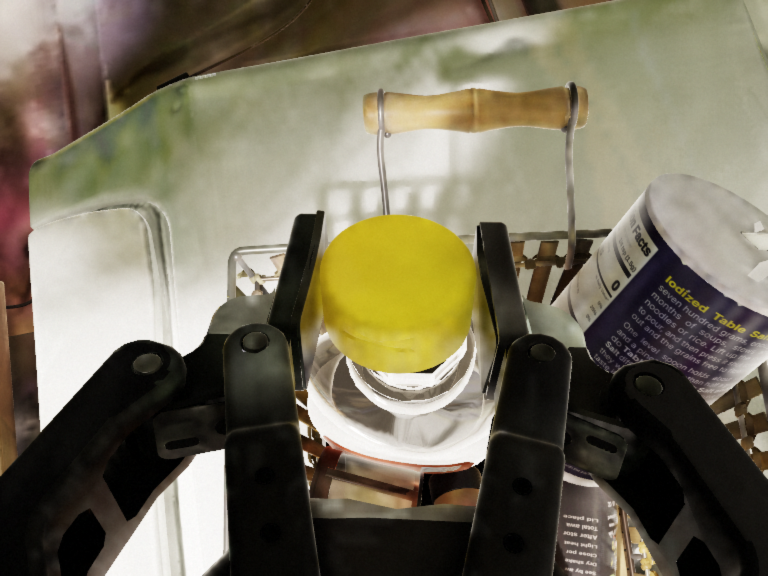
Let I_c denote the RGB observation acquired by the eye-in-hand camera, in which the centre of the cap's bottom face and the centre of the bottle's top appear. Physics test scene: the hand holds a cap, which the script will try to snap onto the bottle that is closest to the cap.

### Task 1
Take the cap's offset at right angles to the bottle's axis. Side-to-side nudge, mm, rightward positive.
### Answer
4 mm
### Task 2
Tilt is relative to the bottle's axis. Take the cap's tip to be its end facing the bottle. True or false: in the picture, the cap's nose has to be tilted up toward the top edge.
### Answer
True
